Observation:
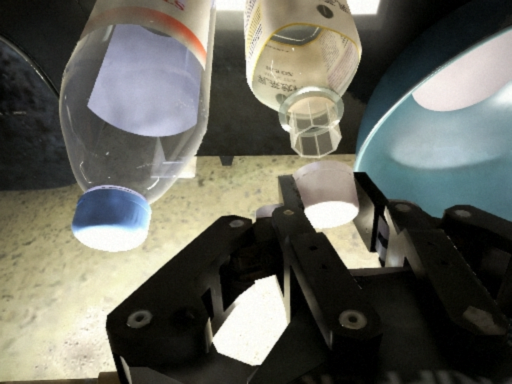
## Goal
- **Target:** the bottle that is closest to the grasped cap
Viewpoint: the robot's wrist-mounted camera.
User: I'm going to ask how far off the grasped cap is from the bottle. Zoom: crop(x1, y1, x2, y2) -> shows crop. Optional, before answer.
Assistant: crop(240, 80, 400, 240)
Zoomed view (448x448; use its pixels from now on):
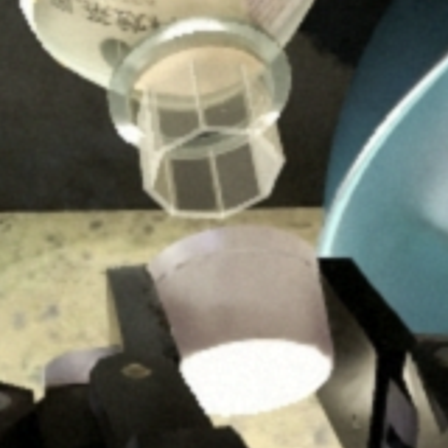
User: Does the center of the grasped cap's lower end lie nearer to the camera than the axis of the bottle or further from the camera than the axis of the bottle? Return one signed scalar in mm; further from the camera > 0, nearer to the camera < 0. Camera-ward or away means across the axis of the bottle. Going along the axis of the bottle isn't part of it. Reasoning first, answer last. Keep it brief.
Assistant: Leading end at (228, 275), bottle at (213, 174)
Gap along the axis ≈ 15.0 mm
Pushed straight on, it lands at (216, 207)
Its miss has a component of 32.7 px further from the camera
Scale that way ≈ 3.77 px/mm
Offset = 32.7 / 3.77 = 8.7 mm
Answer: 8.7
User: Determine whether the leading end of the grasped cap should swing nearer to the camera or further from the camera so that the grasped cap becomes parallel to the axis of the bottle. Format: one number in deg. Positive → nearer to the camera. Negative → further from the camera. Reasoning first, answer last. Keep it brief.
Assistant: If it were straight, the grasped cap would be seen about 54° from end-on
It's seen about 58° from end-on
Its tail end leans 58 - 54 = 4° further from the camera, so its leading end points nearer to the camera
Answer: -4
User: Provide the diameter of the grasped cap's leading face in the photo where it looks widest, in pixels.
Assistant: 176
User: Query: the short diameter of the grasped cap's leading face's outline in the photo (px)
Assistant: 91
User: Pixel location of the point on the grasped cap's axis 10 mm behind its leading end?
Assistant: (236, 326)
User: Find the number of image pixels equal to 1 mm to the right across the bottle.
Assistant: 6.0
